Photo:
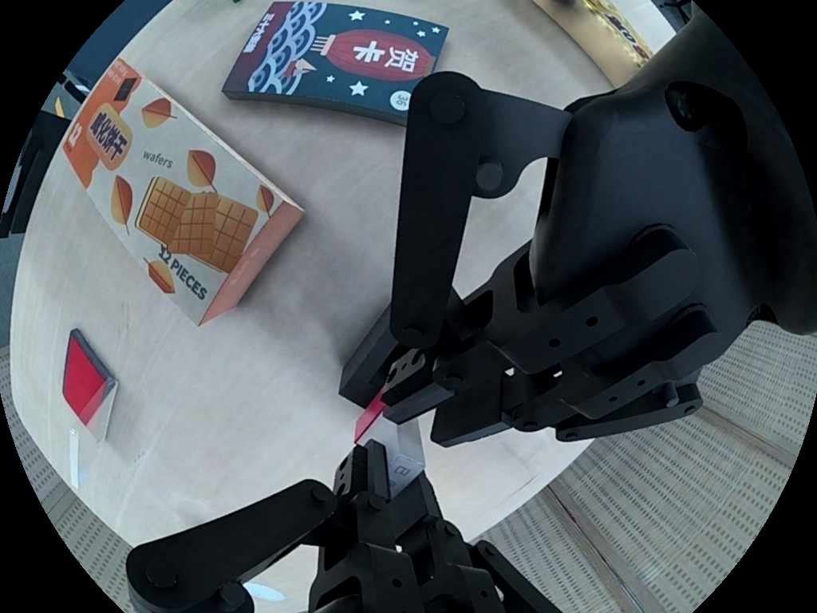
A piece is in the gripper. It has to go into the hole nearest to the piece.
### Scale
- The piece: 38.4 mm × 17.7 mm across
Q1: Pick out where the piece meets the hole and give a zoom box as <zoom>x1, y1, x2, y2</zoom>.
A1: <zoom>300, 290, 530, 520</zoom>
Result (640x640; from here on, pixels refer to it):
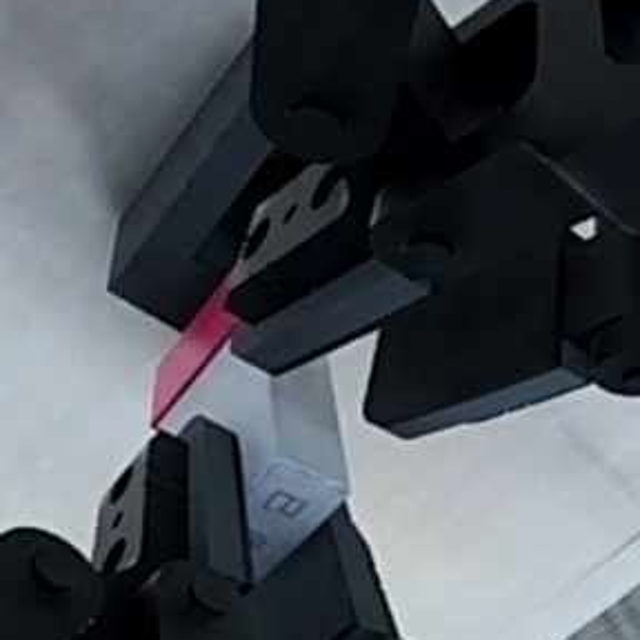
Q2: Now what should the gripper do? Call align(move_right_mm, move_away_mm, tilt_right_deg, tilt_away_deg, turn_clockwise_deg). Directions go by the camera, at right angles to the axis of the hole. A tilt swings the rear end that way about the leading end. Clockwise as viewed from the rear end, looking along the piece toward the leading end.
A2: align(15.5, -23.2, 2, 1, 0)
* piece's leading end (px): (236, 328)
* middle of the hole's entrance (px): (286, 210)
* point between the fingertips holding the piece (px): (236, 513)
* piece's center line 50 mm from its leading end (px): (245, 479)
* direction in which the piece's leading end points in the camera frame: [-0.10, -0.18, 0.98]
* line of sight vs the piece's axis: 31°
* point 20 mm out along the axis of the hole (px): (299, 251)
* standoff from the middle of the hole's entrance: 5.1 mm
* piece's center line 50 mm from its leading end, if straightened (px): (258, 482)
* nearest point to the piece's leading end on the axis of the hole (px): (289, 219)
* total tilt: 3°
